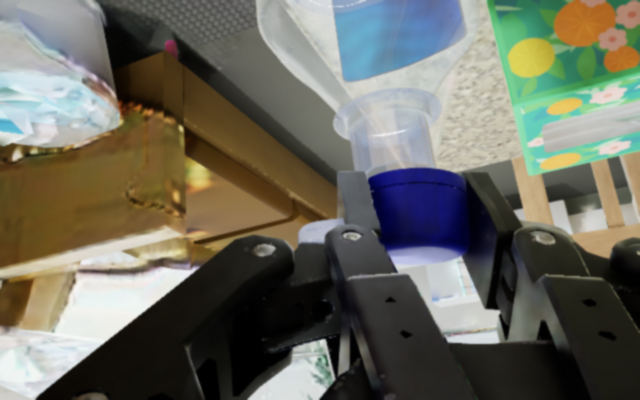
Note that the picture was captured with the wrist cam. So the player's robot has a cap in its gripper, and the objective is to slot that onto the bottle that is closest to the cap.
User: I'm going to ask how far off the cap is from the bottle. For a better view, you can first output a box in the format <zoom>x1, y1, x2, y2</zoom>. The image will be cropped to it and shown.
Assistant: <zoom>350, 130, 520, 300</zoom>
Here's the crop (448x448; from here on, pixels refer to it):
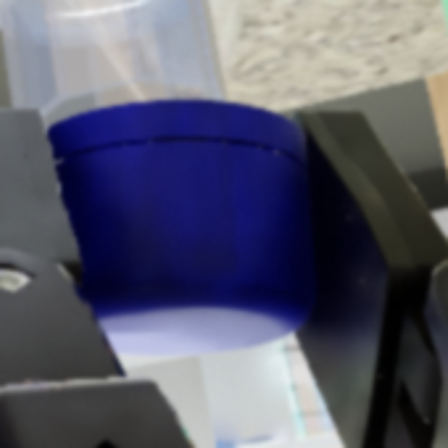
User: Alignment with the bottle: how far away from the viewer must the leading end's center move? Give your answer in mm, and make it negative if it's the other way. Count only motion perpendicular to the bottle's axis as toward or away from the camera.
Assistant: 2.2
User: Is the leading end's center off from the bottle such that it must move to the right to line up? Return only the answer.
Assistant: No
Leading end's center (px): (165, 146)
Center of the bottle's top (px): (123, 120)
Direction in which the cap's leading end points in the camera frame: [0.01, -0.95, 0.30]
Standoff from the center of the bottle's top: 4.6 mm
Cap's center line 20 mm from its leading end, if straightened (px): (197, 325)
